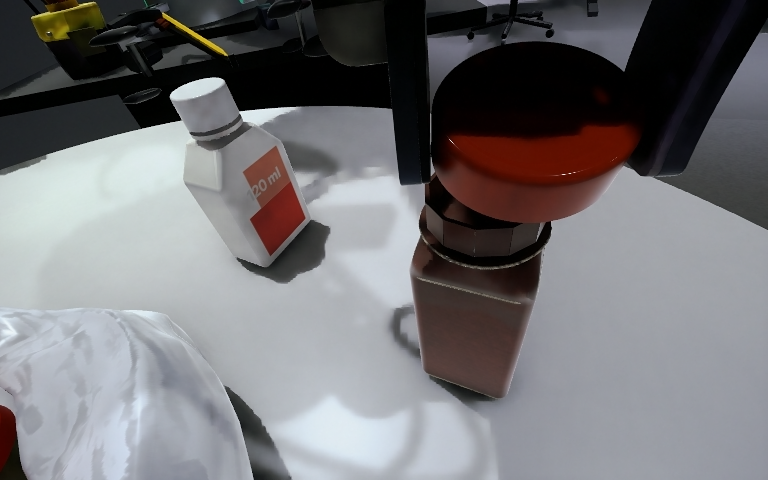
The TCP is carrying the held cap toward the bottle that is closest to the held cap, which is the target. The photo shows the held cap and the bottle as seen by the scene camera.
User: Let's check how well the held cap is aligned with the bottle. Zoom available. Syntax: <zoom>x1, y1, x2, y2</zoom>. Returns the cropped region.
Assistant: <zoom>350, 20, 720, 390</zoom>
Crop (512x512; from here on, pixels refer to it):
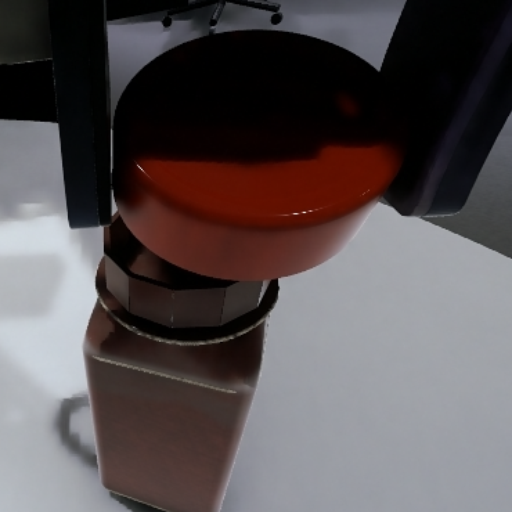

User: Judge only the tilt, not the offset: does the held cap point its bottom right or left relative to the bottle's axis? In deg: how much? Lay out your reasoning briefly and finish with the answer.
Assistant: Bottom at [234, 177]
10 mm back along its center line: [246, 134]
If it were straight, that would be at [242, 124]
The difference has a component of 4.5 px right
At about 6.51 px/mm, that's 4.5 / 6.51 = 0.7 mm
Its upper end leans asin(0.7 / 10) = 4° that way, so its bottom points left
Answer: 4° left

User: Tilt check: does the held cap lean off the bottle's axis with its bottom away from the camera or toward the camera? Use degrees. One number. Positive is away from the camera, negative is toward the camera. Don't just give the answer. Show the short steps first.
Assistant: If it were straight, the held cap would be seen about 59° from end-on
It's seen about 44° from end-on
Its upper end leans 59 - 44 = 15° toward the camera, so its bottom points away from the camera
Answer: 15

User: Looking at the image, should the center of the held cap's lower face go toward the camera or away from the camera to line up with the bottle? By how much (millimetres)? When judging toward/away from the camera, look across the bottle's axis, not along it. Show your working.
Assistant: Bottom at [234, 177], bottle at [186, 231]
Gap along the axis ≈ 18.0 mm
Pushed straight on, it lands at [222, 254]
Its miss has a component of 19.9 px toward the camera
Scale that way ≈ 2.89 px/mm
Offset = 19.9 / 2.89 = 6.9 mm
Answer: 6.9 mm away
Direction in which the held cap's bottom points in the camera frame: [0.15, 0.48, 0.87]
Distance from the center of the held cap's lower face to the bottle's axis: 10.4 mm
